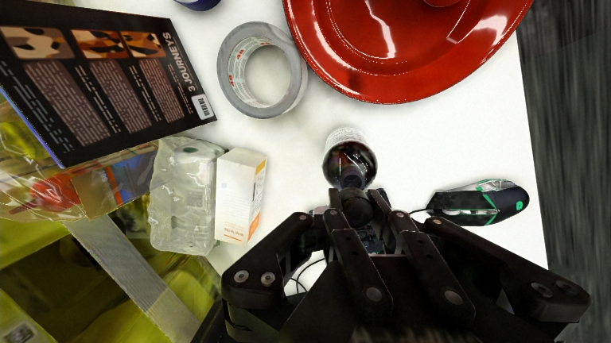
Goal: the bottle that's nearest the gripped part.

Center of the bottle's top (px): (352, 182)
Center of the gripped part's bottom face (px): (350, 201)
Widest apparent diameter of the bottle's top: 25 px
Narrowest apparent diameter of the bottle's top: 22 px
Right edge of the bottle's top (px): (365, 181)
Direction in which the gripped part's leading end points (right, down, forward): [0.03, -0.27, 0.96]
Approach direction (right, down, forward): [0.14, -0.38, 0.92]
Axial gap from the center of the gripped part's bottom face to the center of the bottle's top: 20.6 mm
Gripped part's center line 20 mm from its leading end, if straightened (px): (352, 216)
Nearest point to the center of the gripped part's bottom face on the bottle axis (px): (354, 193)
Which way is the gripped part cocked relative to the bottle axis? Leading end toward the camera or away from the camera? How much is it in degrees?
Away, 5°
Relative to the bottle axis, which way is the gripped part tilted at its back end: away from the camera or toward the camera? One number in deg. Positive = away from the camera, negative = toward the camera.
-5
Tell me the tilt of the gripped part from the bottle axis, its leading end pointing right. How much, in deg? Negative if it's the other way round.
-7
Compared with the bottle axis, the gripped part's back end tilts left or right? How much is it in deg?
Right, 7°
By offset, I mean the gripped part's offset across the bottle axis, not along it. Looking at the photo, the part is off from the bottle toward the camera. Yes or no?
No
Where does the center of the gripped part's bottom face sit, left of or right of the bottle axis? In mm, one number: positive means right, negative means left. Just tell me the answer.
-3.8
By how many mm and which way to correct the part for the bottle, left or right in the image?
3.8 mm right
